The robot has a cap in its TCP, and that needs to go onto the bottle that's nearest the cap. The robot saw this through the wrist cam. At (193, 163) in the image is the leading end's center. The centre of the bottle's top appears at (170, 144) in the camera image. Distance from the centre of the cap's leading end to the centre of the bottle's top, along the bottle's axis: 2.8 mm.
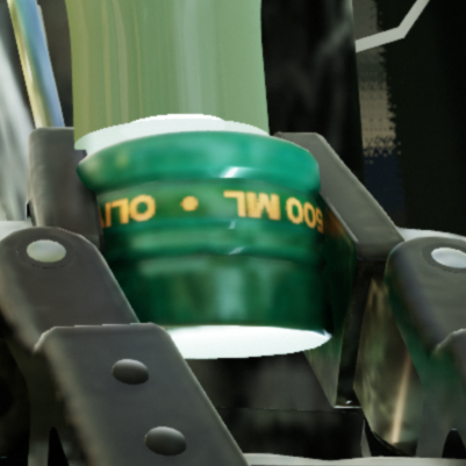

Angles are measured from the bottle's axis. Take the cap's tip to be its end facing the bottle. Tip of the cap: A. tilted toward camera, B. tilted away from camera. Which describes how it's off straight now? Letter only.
B

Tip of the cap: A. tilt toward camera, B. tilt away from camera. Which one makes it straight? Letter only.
A
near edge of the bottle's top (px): (167, 118)
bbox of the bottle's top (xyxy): [74, 118, 269, 166]
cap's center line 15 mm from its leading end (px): (199, 278)
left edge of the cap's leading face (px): (73, 168)
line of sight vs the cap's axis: 74 degrees
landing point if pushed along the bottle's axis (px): (191, 143)
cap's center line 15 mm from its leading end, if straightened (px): (200, 279)
